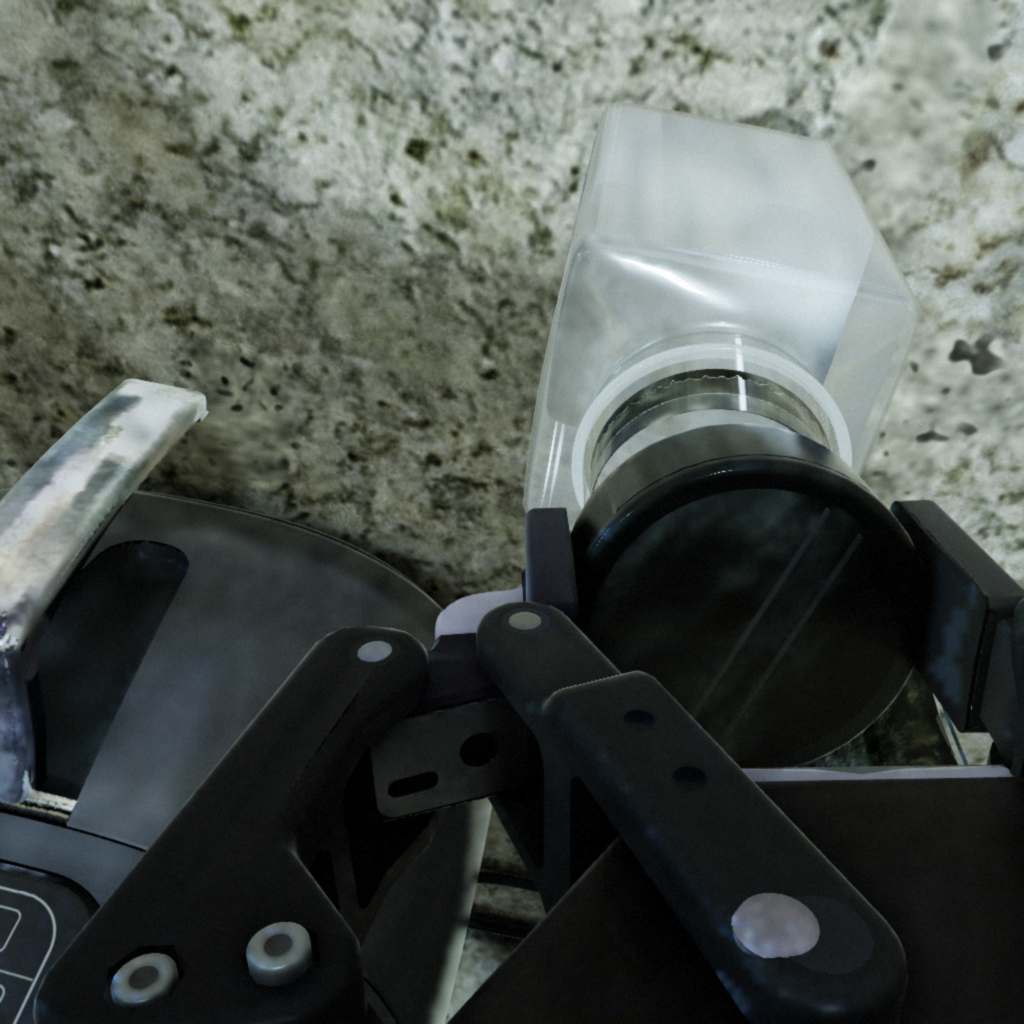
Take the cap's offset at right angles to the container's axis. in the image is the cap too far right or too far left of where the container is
too far right
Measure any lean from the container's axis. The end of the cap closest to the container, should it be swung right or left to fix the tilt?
It should be swung right.
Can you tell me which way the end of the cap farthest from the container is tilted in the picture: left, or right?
Right
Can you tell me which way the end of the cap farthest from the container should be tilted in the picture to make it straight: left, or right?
Left
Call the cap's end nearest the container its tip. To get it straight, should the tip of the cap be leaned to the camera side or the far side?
Lean it 11° to the camera side.
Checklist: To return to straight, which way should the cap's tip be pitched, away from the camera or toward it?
The tip should be pitched 11° toward the camera.
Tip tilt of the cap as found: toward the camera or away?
As found, the tip is tilted 11° away from the camera.
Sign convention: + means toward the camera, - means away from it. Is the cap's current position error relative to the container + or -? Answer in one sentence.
The error is +.
